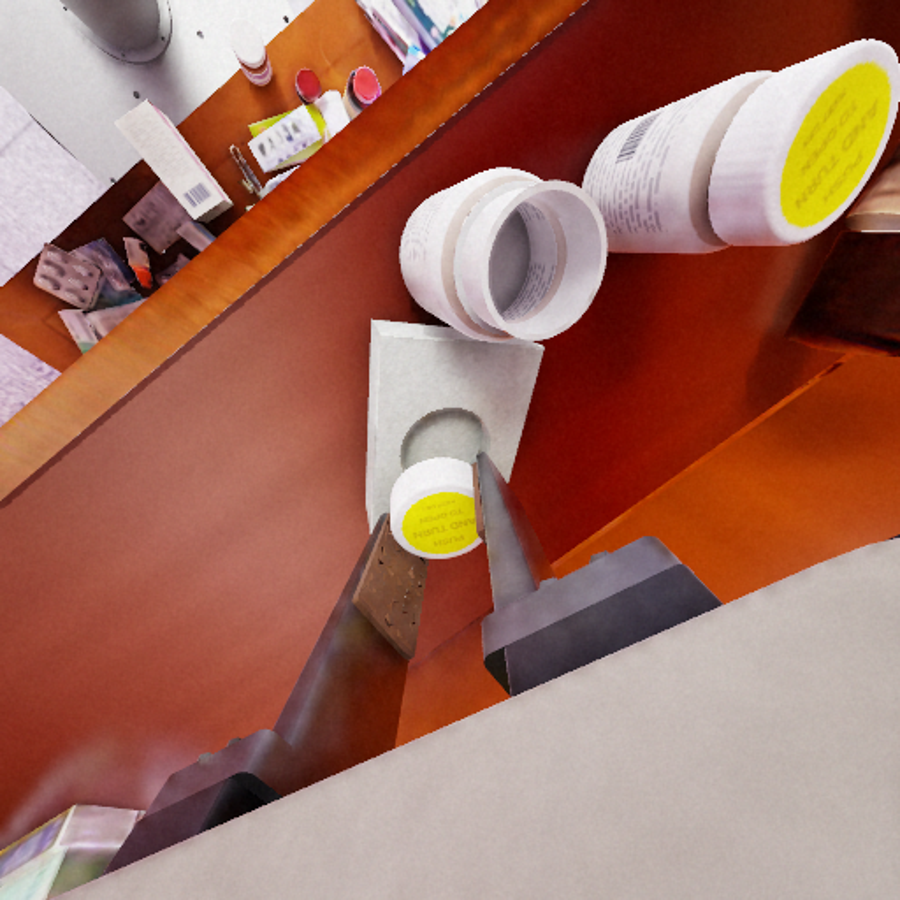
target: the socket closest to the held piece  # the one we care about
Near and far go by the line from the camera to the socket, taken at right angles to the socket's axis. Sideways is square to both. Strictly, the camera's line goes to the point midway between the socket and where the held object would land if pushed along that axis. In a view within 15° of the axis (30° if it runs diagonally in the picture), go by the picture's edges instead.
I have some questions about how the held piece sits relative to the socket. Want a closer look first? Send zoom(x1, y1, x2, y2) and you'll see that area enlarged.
zoom(340, 330, 540, 530)
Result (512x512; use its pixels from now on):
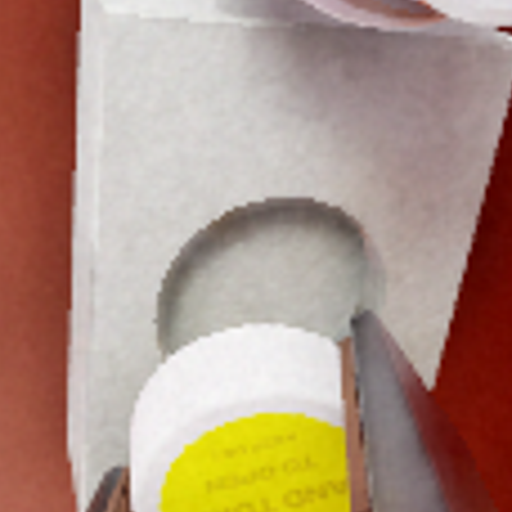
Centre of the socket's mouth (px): (274, 309)
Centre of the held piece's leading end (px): (256, 427)
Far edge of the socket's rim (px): (314, 392)
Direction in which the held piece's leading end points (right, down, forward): [-0.13, -0.53, 0.84]
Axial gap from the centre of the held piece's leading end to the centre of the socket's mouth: 0.0174 m
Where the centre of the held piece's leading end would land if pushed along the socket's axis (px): (228, 365)
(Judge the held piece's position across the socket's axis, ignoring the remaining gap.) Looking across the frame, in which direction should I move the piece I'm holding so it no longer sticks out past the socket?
To the right.
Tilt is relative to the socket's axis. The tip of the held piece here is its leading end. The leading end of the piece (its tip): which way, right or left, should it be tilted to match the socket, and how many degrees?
Left, 10°
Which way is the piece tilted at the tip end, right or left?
Right
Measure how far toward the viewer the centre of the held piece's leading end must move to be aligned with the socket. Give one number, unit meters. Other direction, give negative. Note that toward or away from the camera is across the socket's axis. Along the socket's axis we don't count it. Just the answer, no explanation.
0.0059
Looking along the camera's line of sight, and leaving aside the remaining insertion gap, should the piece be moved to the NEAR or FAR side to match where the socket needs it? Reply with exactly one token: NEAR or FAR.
NEAR
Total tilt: 10°
